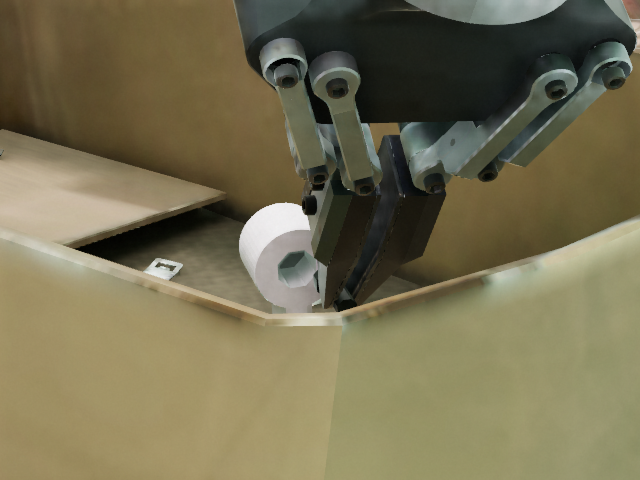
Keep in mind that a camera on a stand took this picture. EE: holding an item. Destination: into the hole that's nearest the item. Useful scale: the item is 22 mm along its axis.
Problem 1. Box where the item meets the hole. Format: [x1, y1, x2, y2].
[230, 200, 370, 340]
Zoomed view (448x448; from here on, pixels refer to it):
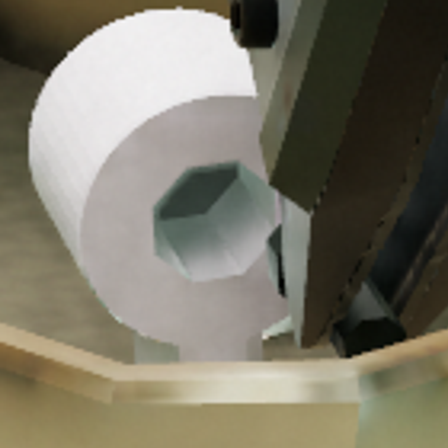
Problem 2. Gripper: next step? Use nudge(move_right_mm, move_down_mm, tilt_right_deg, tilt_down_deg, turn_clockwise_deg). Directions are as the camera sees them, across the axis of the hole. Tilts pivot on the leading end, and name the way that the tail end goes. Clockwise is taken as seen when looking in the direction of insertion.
nudge(-8.2, -2.4, 1, 2, 0)
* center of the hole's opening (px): (214, 221)
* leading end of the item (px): (313, 250)
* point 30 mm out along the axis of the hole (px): (305, 368)
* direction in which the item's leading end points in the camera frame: [-0.24, -0.37, 0.90]
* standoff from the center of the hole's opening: 0.3 cm
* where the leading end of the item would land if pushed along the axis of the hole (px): (303, 235)
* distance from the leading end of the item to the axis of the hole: 0.9 cm
